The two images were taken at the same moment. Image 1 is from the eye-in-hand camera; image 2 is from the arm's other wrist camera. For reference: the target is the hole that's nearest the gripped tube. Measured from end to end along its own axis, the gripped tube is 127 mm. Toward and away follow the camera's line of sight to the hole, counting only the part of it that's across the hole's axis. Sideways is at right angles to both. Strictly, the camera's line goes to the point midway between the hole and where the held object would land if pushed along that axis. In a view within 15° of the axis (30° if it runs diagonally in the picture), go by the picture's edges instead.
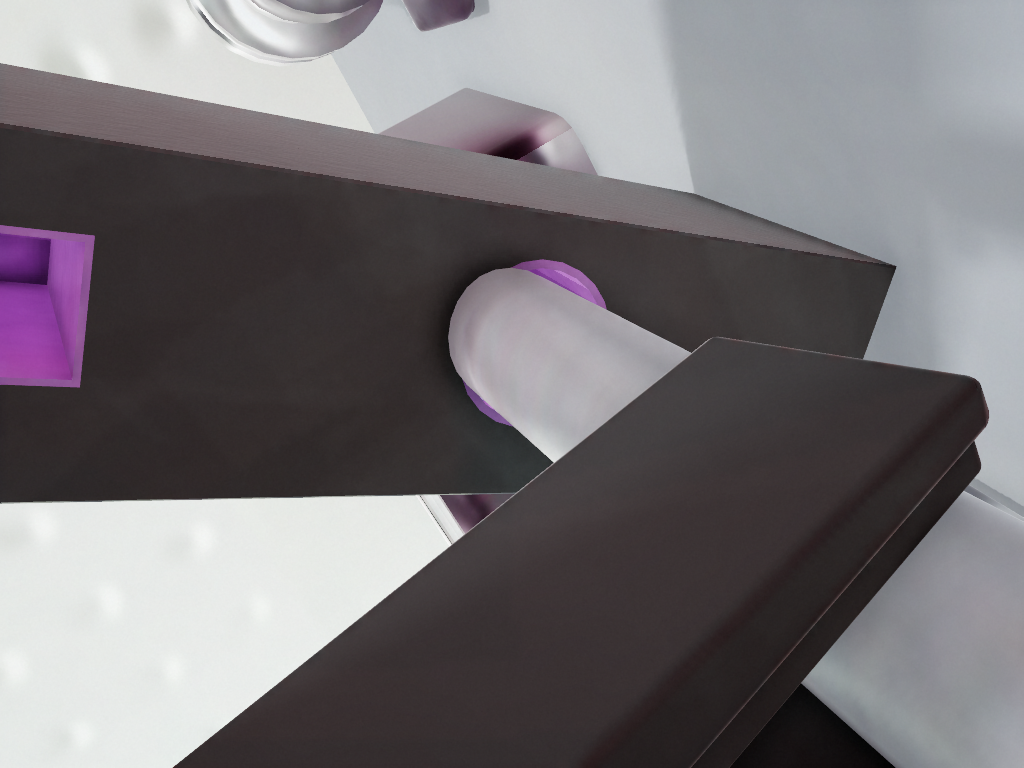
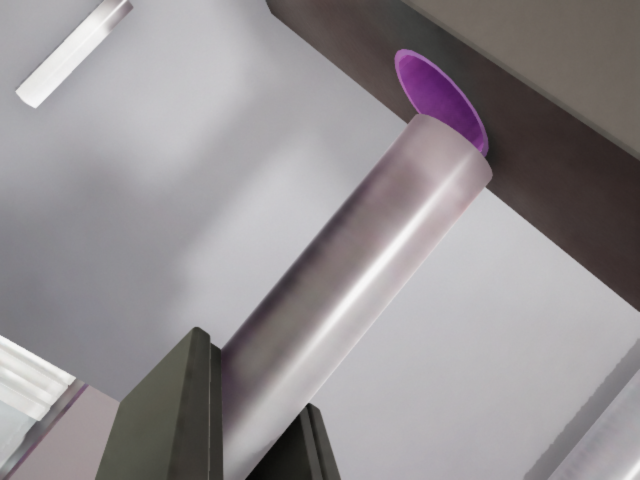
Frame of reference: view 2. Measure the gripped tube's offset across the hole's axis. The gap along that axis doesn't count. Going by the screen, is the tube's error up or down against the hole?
The error is down on the screen.
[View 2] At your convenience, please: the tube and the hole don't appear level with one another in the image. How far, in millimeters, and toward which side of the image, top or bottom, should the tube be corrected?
Toward the top, 8.0 mm
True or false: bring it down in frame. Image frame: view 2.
False
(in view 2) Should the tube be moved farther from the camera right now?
Yes
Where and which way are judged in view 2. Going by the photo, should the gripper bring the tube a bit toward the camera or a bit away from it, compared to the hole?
A bit away from the camera, 1.2 mm.
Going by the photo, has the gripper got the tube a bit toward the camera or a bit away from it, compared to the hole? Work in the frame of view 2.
A bit toward the camera, 1.2 mm.
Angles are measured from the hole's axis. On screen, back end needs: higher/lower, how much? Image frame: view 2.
Higher, 8.6°
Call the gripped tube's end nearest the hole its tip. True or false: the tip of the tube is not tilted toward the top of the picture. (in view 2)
False
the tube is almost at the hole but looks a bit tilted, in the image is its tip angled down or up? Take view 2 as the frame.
its tip is angled up.
